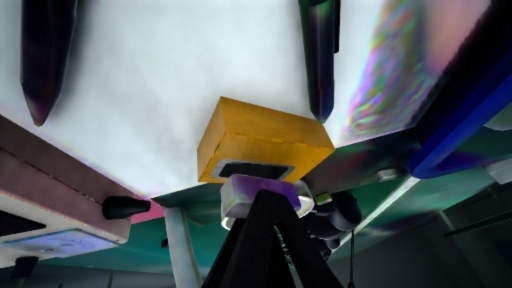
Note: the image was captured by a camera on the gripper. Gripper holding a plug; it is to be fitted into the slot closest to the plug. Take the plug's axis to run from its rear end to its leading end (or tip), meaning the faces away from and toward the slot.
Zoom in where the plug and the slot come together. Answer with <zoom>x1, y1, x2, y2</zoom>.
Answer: <zoom>180, 120, 330, 270</zoom>
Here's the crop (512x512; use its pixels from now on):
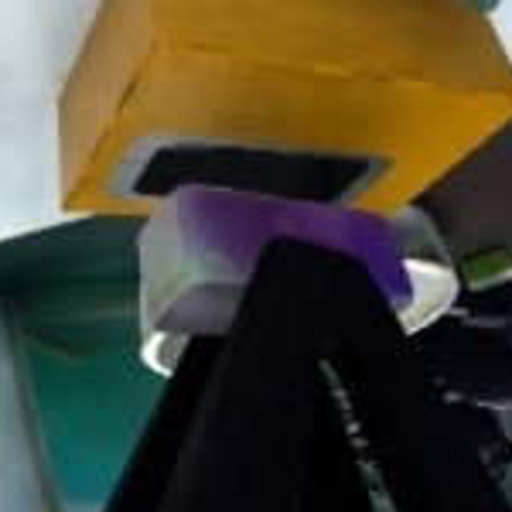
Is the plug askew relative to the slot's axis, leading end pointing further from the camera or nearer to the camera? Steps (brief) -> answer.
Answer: Leading end at (267, 218)
10 mm back along its center line: (281, 278)
If it were straight, that would be at (280, 281)
The difference has a component of 2.5 px nearer to the camera
At about 2.44 px/mm, that's 2.5 / 2.44 = 1.0 mm
Its rear end leans asin(1.0 / 10) = 6° that way, so its leading end points further from the camera
Answer: Further
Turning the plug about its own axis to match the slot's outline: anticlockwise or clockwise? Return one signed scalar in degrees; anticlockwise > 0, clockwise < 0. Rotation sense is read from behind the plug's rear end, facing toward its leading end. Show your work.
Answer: Across its leading end, its midline runs from (154, 203) to (361, 230)
Matched to the slot, that would run from (151, 208) to (366, 226)
So it's rolled about 4° clockwise
Answer: 4
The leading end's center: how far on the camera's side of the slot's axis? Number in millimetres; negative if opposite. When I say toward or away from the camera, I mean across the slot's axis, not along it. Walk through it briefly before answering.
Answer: Leading end at (267, 218), slot at (256, 177)
Gap along the axis ≈ 9.5 mm
Pushed straight in, it lands at (255, 164)
Its miss has a component of 13.2 px nearer to the camera
Scale that way ≈ 2.95 px/mm
Offset = 13.2 / 2.95 = 4.5 mm
Answer: 4.5
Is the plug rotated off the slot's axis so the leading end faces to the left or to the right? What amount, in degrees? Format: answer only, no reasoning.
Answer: Left, 1°
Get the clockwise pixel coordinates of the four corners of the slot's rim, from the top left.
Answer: (162, 140), (377, 161), (329, 206), (126, 194)
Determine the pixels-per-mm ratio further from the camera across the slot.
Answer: 2.9
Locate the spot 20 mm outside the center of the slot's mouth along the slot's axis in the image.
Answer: (282, 295)
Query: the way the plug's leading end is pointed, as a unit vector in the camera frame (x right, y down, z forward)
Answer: [-0.20, -0.73, 0.66]
